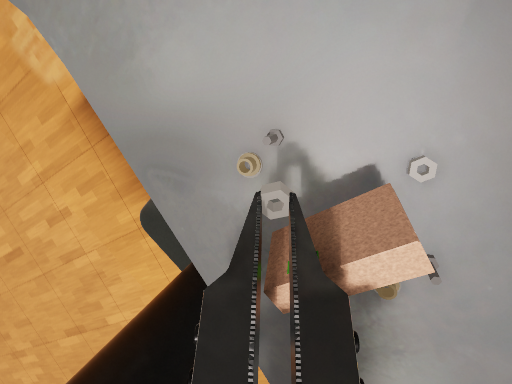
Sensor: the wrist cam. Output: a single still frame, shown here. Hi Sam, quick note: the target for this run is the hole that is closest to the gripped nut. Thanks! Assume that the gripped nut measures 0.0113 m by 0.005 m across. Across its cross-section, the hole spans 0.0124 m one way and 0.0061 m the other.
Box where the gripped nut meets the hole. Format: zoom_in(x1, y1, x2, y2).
zoom_in(260, 140, 400, 280)
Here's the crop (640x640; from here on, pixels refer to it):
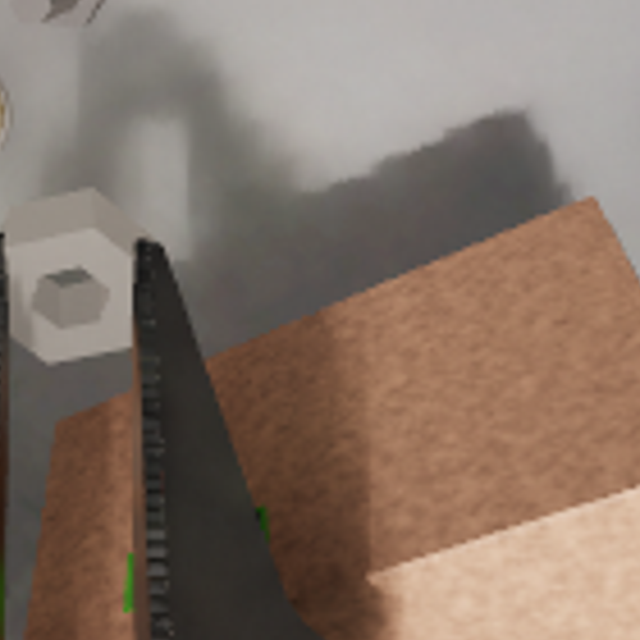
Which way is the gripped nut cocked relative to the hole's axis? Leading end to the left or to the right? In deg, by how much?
14 degrees right
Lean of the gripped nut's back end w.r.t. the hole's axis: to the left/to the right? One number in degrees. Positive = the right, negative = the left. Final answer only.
-14
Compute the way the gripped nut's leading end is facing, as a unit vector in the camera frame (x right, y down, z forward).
[0.74, 0.57, 0.36]
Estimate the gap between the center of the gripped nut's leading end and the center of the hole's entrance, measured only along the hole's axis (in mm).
23
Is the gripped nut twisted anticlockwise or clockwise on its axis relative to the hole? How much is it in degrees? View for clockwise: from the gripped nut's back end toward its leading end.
1 degree anticlockwise
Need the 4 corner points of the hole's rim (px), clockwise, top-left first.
[133, 554], [259, 509], [262, 563], [130, 608]
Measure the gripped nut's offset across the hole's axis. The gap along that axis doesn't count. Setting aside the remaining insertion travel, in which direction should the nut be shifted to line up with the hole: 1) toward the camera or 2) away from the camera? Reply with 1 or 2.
2
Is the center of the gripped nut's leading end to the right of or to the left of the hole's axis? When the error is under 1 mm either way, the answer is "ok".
right
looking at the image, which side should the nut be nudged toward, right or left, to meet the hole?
left
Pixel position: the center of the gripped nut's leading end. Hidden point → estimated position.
[131, 325]
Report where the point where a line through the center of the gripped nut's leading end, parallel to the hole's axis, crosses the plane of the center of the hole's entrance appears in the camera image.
[278, 526]
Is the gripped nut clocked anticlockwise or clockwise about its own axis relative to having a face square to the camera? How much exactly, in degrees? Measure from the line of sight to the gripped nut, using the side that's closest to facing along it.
29 degrees clockwise
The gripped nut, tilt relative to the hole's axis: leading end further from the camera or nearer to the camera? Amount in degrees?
0 degrees
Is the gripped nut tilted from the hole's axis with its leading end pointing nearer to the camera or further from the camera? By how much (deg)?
0 degrees
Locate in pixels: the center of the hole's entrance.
[195, 558]
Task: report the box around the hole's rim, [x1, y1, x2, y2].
[130, 509, 262, 608]
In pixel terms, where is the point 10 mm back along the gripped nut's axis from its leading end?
[35, 250]
